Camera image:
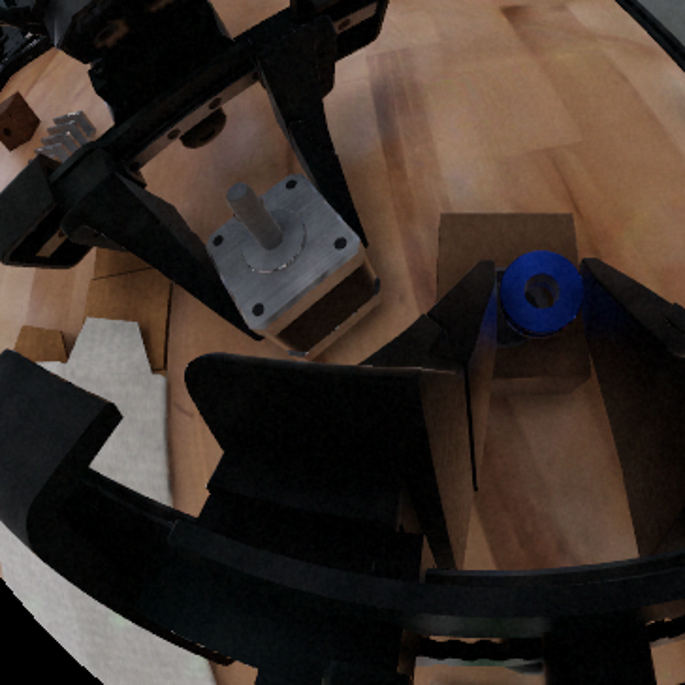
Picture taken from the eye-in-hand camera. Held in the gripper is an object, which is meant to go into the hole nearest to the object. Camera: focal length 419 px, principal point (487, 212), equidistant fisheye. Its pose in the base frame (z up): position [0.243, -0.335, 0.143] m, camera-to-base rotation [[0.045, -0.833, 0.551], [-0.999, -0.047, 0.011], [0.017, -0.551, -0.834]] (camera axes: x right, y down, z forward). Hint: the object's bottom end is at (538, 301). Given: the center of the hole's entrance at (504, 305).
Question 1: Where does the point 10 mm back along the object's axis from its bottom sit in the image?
(540, 294)
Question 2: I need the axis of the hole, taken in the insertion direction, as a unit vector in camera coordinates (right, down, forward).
[-0.02, 0.55, 0.83]
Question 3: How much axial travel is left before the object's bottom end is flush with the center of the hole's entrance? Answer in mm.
7 mm
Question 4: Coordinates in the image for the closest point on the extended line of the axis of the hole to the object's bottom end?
(506, 296)
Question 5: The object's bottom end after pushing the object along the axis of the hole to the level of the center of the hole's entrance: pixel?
(534, 311)
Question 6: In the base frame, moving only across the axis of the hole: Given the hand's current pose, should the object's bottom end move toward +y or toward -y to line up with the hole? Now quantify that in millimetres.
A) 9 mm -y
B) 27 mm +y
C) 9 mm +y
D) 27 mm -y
C
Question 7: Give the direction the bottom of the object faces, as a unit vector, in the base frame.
[0.19, -0.06, -0.98]
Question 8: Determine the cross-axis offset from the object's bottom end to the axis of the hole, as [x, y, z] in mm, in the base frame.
[1.3, 8.5, 0.0]
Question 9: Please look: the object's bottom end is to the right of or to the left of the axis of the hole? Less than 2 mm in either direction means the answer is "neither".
Right
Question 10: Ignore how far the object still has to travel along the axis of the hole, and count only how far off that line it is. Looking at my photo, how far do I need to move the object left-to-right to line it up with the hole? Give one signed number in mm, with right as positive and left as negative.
-9 mm
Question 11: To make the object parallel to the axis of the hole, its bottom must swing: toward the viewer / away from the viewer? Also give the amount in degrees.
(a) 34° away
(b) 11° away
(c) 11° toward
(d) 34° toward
c
